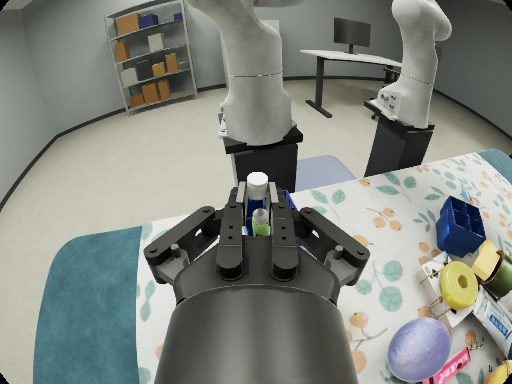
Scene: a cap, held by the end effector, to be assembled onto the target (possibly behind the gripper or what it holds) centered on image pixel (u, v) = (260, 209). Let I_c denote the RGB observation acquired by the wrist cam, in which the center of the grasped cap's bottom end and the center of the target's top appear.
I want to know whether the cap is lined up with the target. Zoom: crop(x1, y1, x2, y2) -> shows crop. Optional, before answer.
crop(210, 140, 310, 240)
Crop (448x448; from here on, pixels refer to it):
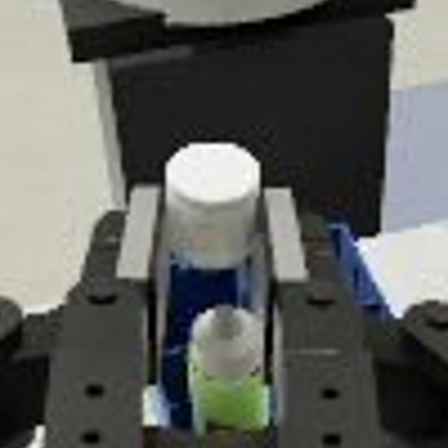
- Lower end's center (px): x=211, y=239
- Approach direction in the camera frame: [0.06, 0.74, 0.67]
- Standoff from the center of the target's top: 16.0 mm
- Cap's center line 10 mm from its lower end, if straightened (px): x=208, y=201
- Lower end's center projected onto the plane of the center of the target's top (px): x=216, y=295

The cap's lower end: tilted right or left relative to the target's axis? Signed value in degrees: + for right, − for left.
-4.0

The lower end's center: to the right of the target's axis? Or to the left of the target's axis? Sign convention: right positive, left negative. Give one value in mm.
-1.6

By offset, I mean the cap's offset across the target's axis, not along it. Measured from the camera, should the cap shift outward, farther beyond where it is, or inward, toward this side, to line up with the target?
Inward

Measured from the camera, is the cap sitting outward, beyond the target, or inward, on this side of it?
Outward
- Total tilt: 4.3 degrees
